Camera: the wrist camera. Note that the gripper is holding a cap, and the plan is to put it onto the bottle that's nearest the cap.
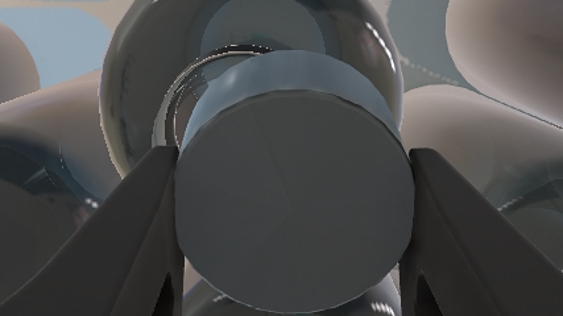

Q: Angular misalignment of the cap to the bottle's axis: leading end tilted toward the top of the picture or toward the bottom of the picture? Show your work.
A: Leading end at x=291, y=154
10 mm back along its center line: x=292, y=185
If it were straight, that would be at x=292, y=169
The difference has a component of 16.6 px toward the bottom of the picture
At about 8.22 px/mm, that's 16.6 / 8.22 = 2.0 mm
Its tail end leans asin(2.0 / 10) = 12° that way, so its leading end points toward the top of the picture
So: Up
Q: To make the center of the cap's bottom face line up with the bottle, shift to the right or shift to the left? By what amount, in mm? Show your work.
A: Leading end at x=291, y=154, bottle at x=239, y=147
Gap along the axis ≈ 6.0 mm
Pushed straight on, it lands at x=290, y=147
Its miss has a component of 50.4 px to the right
Scale that way ≈ 7.28 px/mm
Offset = 50.4 / 7.28 = 6.9 mm
So: Left, 6.9 mm
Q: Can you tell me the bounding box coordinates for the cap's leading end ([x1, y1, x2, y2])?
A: [184, 50, 398, 249]
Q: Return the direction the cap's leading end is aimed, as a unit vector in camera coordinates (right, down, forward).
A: [0.01, -0.41, 0.91]
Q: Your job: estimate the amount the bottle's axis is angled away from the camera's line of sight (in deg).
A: 10°
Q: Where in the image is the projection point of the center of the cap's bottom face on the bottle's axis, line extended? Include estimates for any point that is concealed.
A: x=238, y=155
